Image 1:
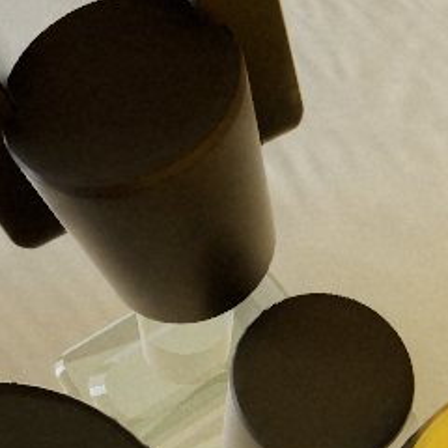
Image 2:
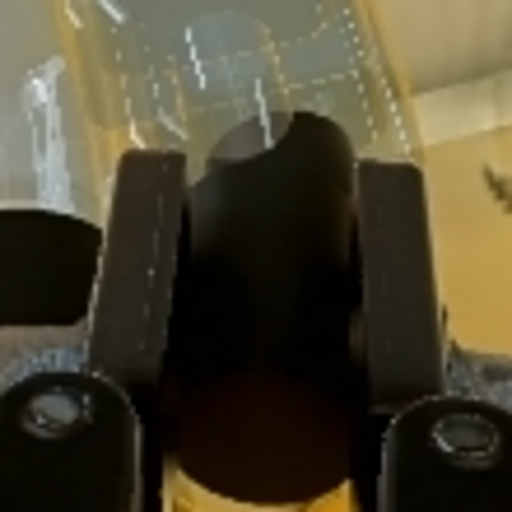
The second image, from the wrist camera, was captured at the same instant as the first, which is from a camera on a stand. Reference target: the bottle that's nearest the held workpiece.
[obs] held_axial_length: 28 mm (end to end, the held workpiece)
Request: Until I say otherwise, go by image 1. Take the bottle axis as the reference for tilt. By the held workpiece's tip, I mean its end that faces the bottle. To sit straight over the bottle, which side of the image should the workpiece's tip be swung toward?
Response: Left
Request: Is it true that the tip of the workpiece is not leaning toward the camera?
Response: Yes
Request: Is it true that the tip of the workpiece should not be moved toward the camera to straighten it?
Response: No
